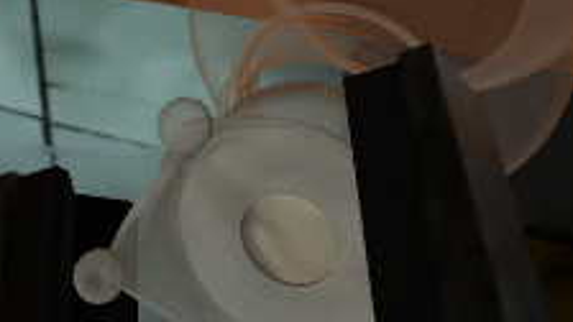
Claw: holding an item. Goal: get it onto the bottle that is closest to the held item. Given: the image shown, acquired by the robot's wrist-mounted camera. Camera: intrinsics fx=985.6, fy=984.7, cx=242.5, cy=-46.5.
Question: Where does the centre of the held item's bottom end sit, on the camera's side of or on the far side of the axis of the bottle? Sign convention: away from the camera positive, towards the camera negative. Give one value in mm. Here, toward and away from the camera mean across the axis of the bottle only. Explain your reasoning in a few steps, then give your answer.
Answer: Leading end at (317, 195), bottle at (318, 148)
Gap along the axis ≈ 8.1 mm
Pushed straight on, it lands at (331, 164)
Its miss has a component of 9.0 px away from the camera
Scale that way ≈ 4.56 px/mm
Offset = 9.0 / 4.56 = 2.0 mm
Answer: 2.0
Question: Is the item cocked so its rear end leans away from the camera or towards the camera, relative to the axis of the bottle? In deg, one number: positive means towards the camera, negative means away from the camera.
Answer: 14
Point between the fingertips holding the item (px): (228, 136)
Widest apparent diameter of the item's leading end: 247 px
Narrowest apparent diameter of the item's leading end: 211 px
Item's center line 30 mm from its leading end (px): (253, 294)
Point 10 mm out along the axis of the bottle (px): (300, 187)
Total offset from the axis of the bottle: 3.5 mm
